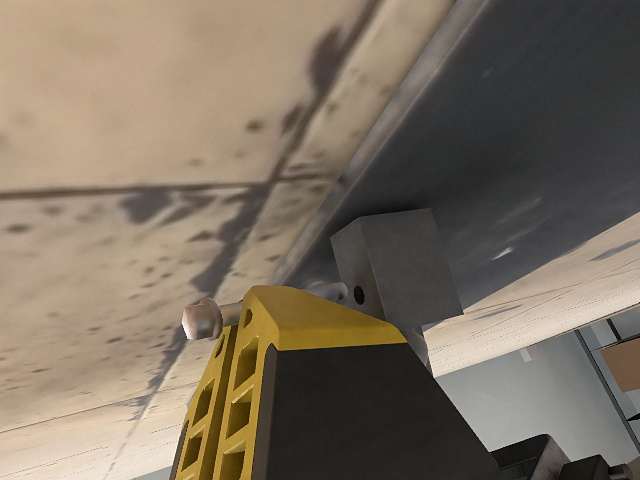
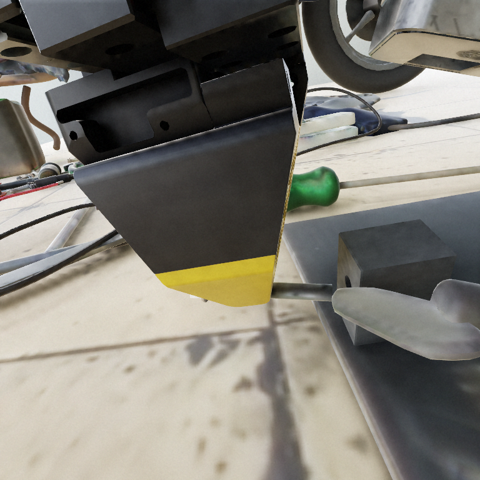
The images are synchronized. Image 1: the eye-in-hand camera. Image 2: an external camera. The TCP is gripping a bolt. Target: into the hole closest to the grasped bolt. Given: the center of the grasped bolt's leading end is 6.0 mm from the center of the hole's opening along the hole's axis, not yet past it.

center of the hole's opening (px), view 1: [358, 295]
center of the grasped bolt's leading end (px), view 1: [340, 290]
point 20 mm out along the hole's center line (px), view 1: [304, 306]
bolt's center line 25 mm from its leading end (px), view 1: [279, 304]
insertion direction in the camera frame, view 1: [0.88, -0.13, 0.45]
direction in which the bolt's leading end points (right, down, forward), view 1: [0.74, -0.08, 0.67]
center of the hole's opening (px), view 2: [348, 284]
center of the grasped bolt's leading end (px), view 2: [331, 292]
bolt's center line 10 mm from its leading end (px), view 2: [303, 291]
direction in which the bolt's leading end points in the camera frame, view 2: [0.98, 0.01, -0.20]
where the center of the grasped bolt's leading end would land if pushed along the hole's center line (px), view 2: [348, 290]
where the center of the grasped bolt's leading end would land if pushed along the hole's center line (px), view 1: [356, 287]

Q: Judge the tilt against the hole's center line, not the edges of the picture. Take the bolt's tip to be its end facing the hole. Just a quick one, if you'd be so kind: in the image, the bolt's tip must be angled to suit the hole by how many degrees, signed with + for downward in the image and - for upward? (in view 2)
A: -12°

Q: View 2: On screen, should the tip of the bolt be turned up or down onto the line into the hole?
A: up

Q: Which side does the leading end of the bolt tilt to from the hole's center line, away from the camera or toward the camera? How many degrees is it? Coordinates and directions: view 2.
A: 9 deg toward

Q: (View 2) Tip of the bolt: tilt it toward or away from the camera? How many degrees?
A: Away, 9°

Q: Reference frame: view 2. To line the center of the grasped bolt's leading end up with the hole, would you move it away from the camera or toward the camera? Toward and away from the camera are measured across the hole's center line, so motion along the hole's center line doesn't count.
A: toward

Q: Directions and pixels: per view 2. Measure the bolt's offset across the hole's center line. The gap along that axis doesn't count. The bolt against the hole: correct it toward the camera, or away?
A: toward the camera

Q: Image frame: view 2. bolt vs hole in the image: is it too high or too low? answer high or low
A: low
